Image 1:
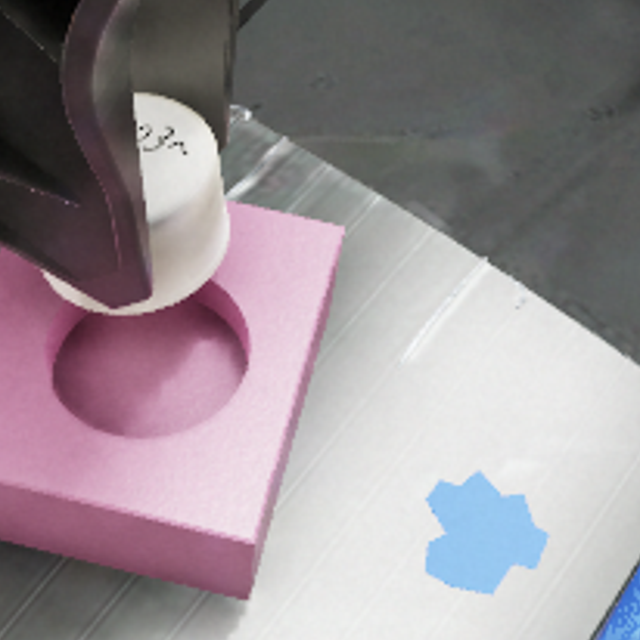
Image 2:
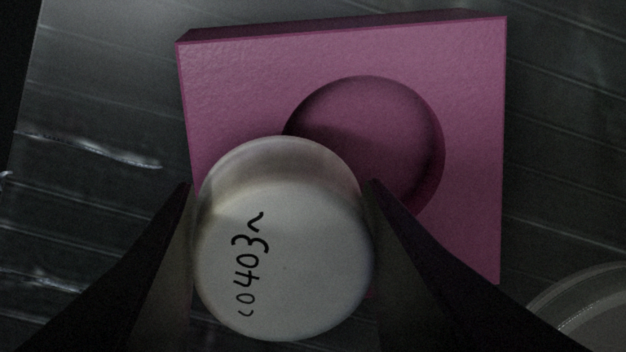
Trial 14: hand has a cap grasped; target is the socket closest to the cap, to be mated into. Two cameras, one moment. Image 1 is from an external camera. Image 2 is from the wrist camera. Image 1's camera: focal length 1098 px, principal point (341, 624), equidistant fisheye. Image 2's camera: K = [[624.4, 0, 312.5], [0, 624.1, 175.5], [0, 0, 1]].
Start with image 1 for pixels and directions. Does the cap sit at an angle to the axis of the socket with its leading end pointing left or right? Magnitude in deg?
right, 4°
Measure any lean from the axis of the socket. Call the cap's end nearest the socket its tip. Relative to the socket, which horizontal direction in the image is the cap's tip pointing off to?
Right
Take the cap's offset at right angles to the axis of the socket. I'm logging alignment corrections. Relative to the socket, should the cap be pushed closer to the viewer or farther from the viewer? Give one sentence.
It should be pushed closer to the viewer.
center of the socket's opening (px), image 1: (146, 346)
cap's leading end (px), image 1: (133, 237)
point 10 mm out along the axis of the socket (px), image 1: (144, 321)
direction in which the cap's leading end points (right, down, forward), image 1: [-0.03, 0.31, 0.95]
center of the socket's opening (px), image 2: (362, 160)
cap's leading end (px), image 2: (280, 213)
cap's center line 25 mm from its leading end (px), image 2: (284, 266)
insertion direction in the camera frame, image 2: [-0.08, -0.31, 0.95]
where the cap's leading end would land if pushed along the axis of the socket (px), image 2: (279, 203)
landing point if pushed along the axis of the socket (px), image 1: (135, 256)
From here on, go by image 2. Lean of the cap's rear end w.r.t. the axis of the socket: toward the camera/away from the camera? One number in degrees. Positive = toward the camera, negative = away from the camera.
-4
